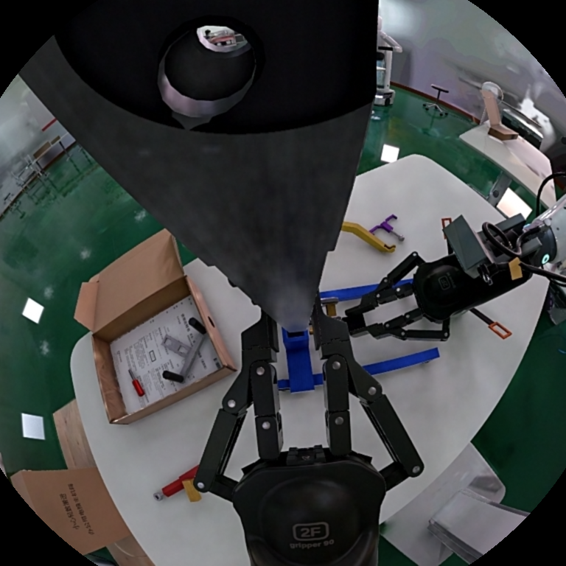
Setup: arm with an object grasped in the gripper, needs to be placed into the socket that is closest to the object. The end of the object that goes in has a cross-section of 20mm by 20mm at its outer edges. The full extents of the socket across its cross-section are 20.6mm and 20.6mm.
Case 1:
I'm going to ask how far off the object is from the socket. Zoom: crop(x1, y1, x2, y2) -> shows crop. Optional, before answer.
crop(250, 280, 350, 380)
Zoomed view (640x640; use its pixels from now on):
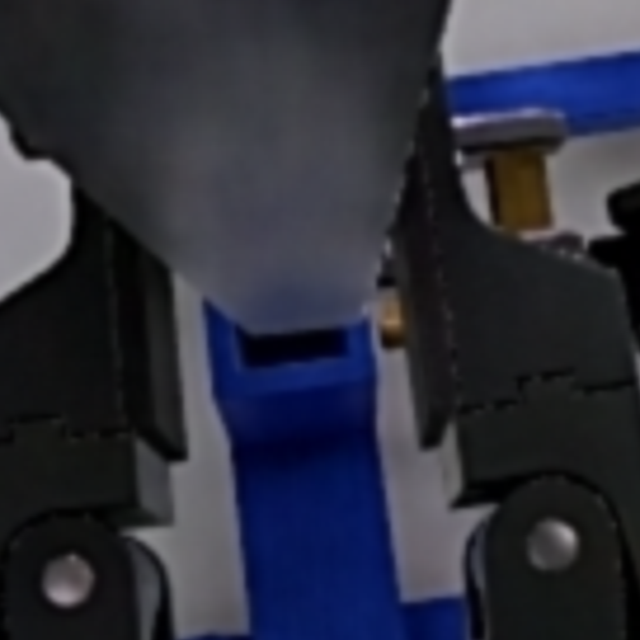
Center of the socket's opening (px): (286,312)
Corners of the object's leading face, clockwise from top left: (236,222), (351,209), (364,324), (247,337)
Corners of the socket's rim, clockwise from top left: (226,268), (333,254), (347,356), (237,370)
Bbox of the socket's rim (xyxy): [226, 254, 347, 370]
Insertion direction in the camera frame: [0.09, 0.49, 0.87]
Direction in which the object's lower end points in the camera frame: [0.08, 0.26, 0.96]

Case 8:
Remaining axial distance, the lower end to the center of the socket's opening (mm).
Can't tell exactly at this size: about 27 to 57 mm. A closer look would settle it.
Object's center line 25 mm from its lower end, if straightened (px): (294,220)
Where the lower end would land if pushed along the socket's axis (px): (306,334)

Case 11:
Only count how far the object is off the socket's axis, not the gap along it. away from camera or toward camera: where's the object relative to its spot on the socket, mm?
toward camera, 5.0 mm

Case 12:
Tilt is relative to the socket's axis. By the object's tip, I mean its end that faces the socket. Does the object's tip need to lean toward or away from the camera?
It needs to lean toward the camera.

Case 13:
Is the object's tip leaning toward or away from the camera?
It's leaning away from the camera.

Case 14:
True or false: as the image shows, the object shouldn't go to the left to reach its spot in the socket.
False
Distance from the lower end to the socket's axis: 6.1 mm
